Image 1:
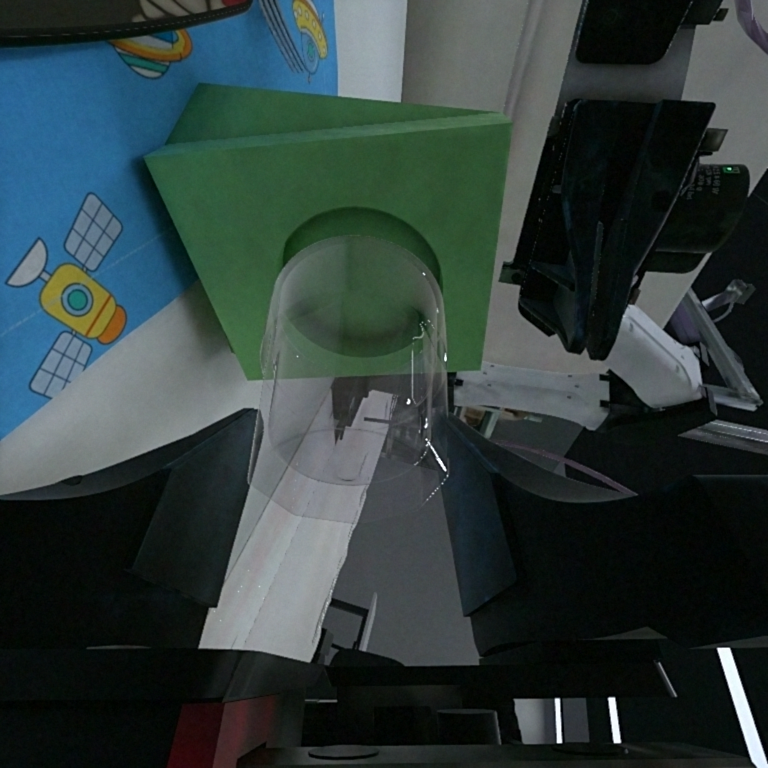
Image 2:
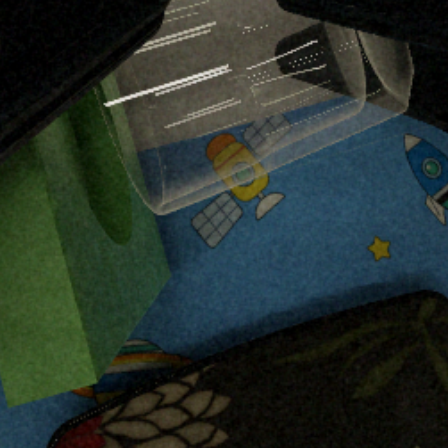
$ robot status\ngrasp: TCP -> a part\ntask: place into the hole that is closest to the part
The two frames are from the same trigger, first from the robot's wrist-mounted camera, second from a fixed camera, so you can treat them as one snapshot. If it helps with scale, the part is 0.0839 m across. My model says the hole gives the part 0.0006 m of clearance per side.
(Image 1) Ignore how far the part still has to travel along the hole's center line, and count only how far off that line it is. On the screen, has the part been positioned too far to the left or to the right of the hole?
It has been positioned too far to the right.
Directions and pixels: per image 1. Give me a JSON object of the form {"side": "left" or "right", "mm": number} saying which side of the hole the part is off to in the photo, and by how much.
{"side": "right", "mm": 1.2}
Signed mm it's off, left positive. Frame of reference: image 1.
-1.2 mm
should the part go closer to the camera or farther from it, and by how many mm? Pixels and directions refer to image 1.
closer to the camera, 5.4 mm
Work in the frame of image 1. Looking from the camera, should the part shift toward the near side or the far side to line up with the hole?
Near side
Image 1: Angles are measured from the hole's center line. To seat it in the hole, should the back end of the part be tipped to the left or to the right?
left
